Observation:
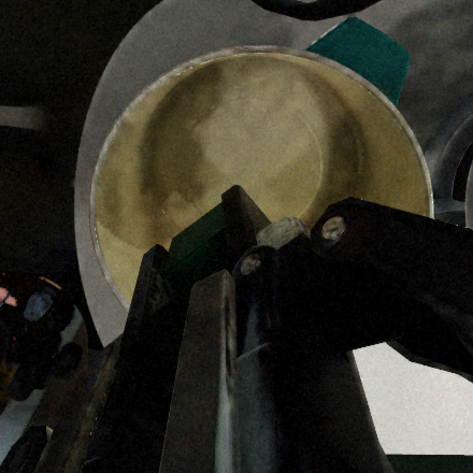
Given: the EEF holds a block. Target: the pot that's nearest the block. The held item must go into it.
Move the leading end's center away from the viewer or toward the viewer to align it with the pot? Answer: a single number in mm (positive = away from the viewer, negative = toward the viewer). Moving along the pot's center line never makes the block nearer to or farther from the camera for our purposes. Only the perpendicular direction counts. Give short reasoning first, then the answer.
Leading end at [231, 248], pot at [258, 218]
Gap along the axis ≈ 2.4 mm
Pushed straight in, it lands at [231, 245]
Its miss has a component of 25.4 px away from the viewer
Scale that way ≈ 2.6 px/mm
Offset = 25.4 / 2.6 = 9.8 mm
Answer: -9.8
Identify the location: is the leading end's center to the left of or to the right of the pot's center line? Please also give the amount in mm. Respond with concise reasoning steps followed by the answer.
Leading end at [231, 248], pot at [258, 218]
Gap along the axis ≈ 2.4 mm
Pushed straight in, it lands at [231, 245]
Its miss has a component of 28.8 px to the left
Scale that way ≈ 2.74 px/mm
Offset = 28.8 / 2.74 = 10.5 mm
Answer: 10.5 mm left
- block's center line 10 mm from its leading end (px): [231, 265]
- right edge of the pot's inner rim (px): [428, 211]
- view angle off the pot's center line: 26 degrees
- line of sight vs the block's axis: 29 degrees
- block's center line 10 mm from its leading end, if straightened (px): [231, 265]
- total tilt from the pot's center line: 1 degree
